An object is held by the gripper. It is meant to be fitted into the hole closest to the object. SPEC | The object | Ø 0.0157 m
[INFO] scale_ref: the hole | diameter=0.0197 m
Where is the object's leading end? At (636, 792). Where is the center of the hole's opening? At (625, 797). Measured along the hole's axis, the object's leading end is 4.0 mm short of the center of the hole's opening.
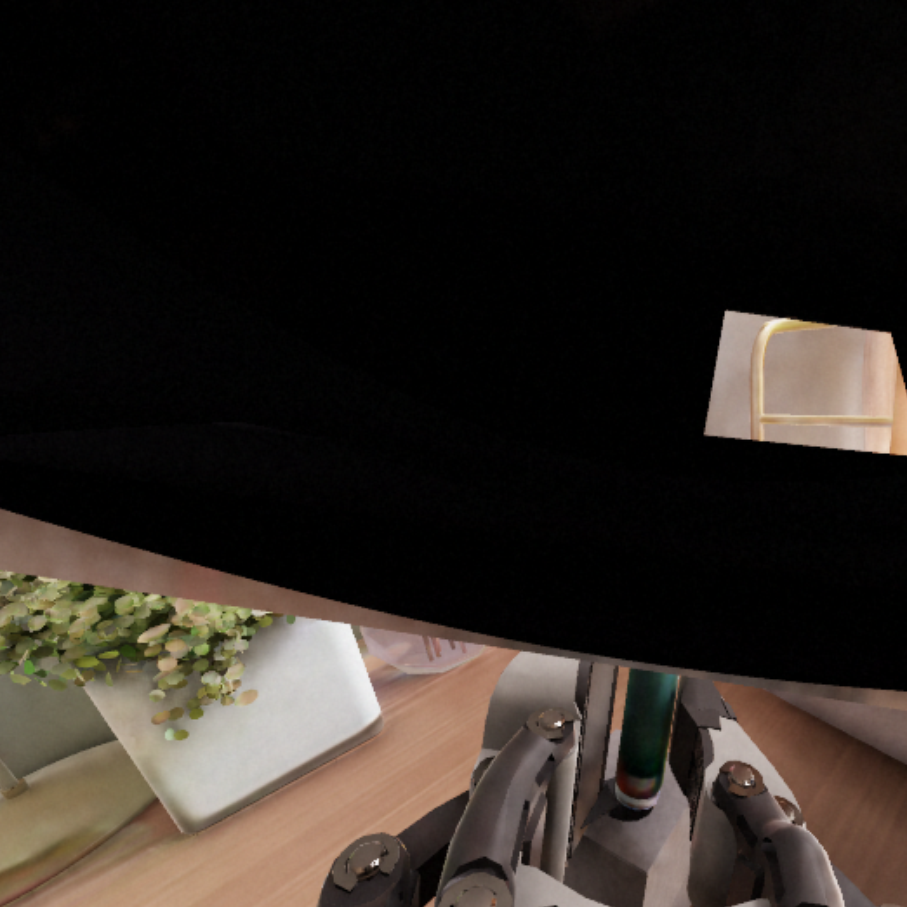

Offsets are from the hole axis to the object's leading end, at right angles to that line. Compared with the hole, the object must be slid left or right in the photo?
Left
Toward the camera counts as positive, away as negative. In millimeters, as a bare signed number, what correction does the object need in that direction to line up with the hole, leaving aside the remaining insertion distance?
-2
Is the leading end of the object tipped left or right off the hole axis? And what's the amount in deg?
0°
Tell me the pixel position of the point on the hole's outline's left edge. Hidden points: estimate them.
(596, 792)
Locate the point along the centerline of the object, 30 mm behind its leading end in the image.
(649, 706)
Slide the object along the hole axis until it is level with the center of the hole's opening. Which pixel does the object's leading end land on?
(635, 804)
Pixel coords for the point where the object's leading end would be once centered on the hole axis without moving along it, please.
(627, 786)
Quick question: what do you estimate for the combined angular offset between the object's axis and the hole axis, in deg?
0°
